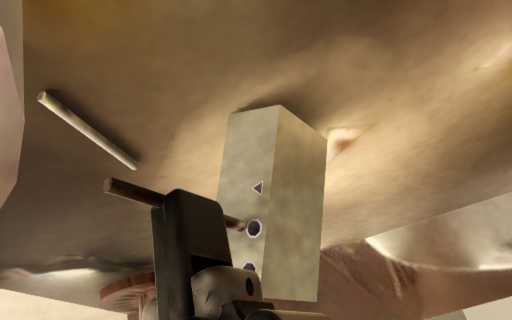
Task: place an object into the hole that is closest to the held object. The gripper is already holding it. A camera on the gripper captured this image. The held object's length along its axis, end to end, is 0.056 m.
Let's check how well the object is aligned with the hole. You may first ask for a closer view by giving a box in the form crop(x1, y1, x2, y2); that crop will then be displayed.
crop(190, 170, 290, 270)
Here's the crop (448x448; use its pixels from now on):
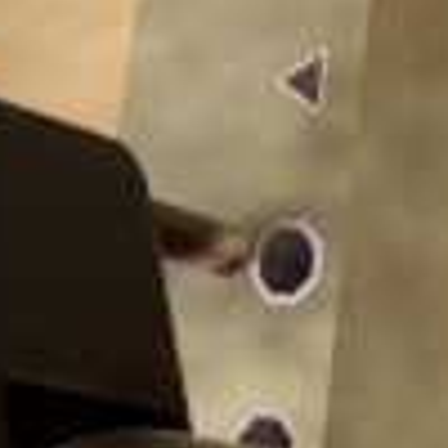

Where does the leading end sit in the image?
[228, 251]

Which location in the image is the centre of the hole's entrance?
[286, 261]

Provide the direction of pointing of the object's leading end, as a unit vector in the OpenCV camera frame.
[0.61, 0.32, 0.72]

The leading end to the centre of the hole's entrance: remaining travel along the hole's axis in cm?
0.15 cm

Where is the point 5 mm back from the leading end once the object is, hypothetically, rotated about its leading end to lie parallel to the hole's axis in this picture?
[189, 240]

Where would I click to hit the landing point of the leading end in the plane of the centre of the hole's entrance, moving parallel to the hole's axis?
[239, 254]

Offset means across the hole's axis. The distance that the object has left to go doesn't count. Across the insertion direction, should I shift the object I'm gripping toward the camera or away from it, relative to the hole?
I should shift it toward the camera.
